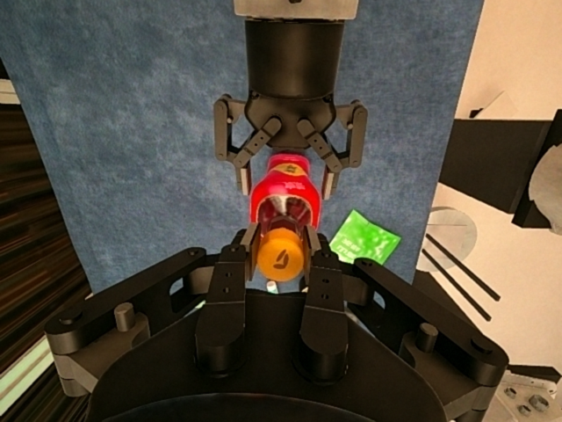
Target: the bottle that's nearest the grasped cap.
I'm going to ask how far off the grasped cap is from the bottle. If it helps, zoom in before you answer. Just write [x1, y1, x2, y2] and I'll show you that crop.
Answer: [240, 190, 340, 290]
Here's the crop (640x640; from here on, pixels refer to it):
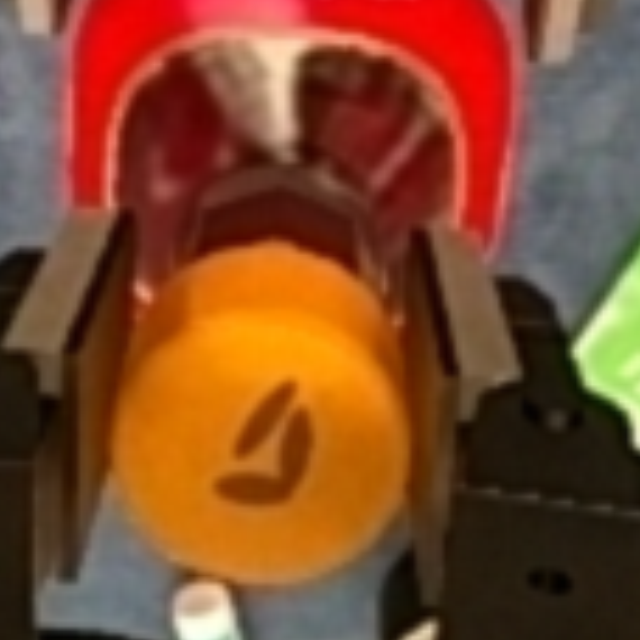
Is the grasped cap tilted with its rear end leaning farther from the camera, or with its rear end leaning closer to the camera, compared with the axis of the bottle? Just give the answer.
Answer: Closer
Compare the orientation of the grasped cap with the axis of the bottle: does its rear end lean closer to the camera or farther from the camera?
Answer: Closer
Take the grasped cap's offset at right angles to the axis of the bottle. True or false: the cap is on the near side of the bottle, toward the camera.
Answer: False
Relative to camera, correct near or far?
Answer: Near
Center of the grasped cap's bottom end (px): (264, 376)
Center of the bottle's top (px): (270, 340)
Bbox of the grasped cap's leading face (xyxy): [125, 245, 404, 500]
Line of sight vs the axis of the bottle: 30 degrees
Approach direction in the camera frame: [0.05, -0.38, 0.93]
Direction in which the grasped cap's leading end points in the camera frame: [0.02, -0.27, 0.96]
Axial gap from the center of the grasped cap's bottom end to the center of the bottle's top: 4 mm
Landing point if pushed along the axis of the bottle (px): (266, 356)
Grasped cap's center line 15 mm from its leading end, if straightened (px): (257, 455)
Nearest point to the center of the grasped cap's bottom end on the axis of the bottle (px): (269, 360)
